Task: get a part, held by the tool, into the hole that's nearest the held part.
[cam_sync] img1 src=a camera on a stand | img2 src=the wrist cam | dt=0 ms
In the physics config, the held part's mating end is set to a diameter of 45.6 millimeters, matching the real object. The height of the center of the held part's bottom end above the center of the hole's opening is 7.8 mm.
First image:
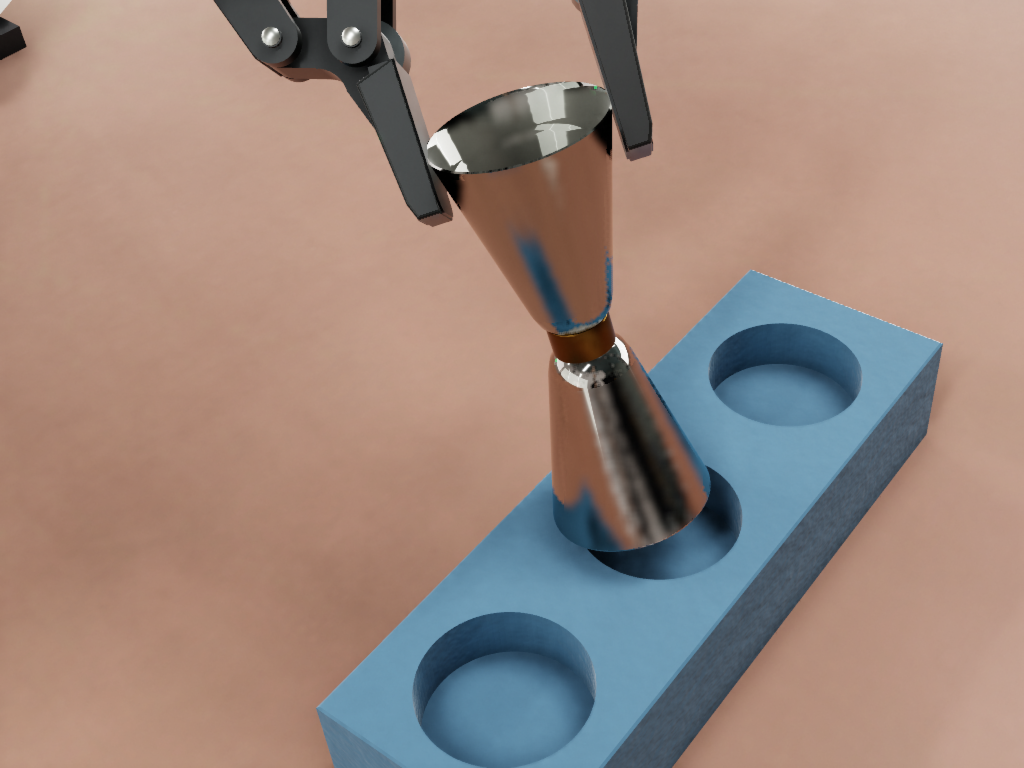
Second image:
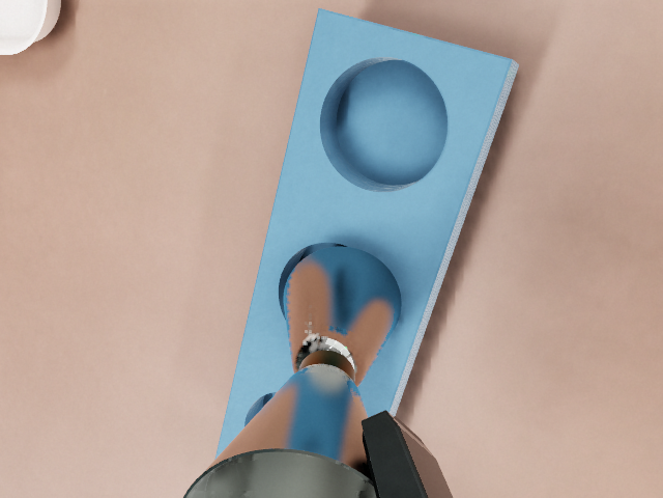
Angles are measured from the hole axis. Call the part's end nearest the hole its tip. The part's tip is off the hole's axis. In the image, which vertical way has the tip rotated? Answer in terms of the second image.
Up

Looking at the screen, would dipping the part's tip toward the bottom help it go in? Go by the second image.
Yes

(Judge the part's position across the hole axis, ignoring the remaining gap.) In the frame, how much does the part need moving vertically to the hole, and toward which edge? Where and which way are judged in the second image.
2.7 mm, toward the bottom edge

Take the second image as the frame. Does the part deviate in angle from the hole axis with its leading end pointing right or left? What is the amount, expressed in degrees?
Left, 15°

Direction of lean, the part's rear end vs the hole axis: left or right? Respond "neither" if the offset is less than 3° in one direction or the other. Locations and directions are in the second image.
Right

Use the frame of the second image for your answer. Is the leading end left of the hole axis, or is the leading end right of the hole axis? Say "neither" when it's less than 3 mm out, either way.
Right

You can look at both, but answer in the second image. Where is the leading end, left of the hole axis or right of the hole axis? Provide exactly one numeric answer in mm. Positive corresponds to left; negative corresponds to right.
-7.0
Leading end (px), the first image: (631, 496)
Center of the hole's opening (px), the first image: (658, 514)
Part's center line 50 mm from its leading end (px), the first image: (587, 353)
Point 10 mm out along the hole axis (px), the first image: (658, 490)
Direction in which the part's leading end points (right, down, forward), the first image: [0.28, 0.80, 0.53]
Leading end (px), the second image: (342, 302)
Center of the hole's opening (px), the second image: (331, 300)
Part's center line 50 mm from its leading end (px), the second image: (327, 369)
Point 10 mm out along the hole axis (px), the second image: (322, 308)
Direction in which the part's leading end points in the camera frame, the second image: [0.10, -0.32, 0.94]
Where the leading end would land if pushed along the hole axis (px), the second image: (348, 295)
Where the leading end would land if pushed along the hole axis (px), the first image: (631, 515)

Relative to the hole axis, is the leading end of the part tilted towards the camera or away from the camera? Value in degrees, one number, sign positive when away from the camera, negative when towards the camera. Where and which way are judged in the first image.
-9

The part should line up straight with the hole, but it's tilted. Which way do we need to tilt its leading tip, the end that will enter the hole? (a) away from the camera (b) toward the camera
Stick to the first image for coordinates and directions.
a
